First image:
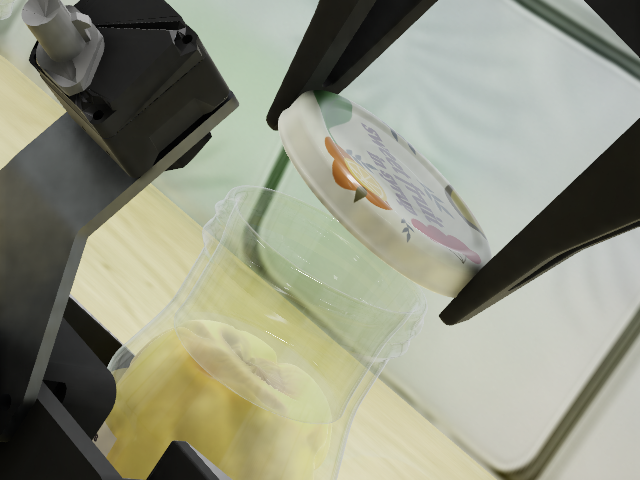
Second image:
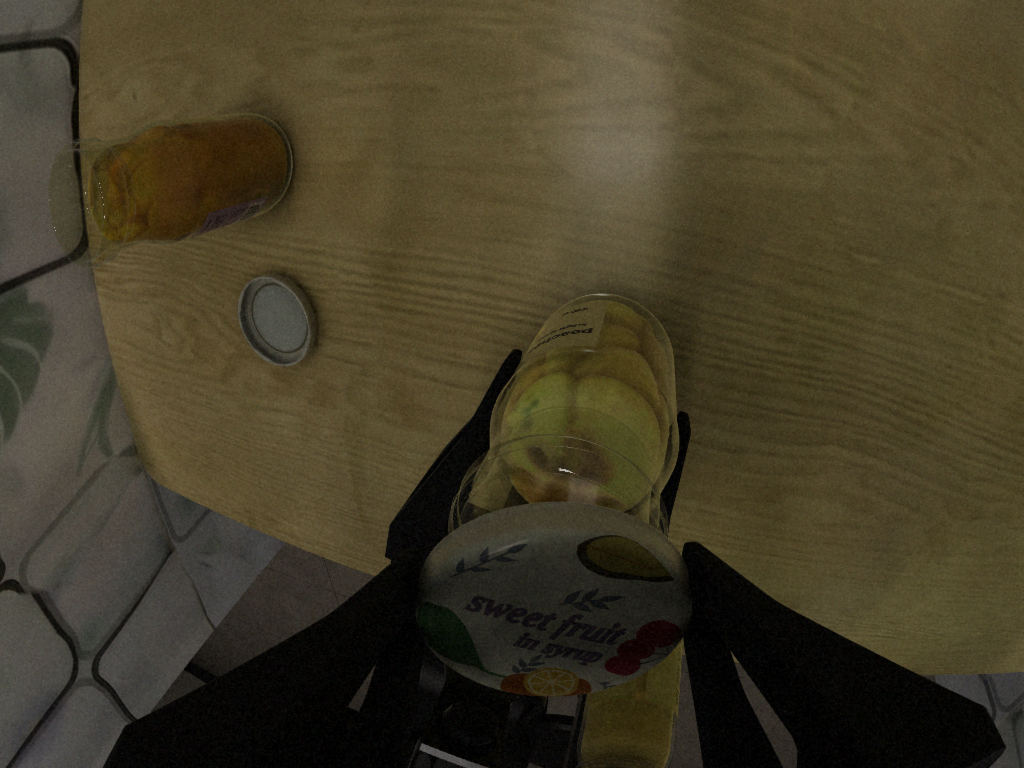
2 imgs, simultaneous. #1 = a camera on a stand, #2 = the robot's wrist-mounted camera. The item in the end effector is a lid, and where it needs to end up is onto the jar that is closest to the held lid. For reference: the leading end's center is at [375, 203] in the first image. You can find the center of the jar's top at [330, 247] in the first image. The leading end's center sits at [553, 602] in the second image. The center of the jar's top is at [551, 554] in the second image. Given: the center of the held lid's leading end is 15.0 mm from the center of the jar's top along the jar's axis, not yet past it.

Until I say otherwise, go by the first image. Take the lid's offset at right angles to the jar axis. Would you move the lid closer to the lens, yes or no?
No
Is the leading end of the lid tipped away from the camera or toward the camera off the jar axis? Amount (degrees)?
3 degrees away
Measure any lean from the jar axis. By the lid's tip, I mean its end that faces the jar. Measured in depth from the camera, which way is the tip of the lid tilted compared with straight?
Away from the camera
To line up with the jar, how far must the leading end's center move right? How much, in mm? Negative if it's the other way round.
-3.5
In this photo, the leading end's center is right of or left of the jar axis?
right
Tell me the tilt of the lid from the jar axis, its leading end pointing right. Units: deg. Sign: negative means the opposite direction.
-12
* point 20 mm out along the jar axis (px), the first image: [374, 176]
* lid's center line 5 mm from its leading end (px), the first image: [390, 188]
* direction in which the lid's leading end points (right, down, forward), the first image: [-0.65, 0.68, 0.33]
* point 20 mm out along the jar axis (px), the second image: [532, 618]
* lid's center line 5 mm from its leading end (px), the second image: [554, 620]
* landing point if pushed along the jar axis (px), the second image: [566, 555]
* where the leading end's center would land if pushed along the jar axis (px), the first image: [342, 256]
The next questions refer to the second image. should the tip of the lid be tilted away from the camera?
no
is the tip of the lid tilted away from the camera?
yes
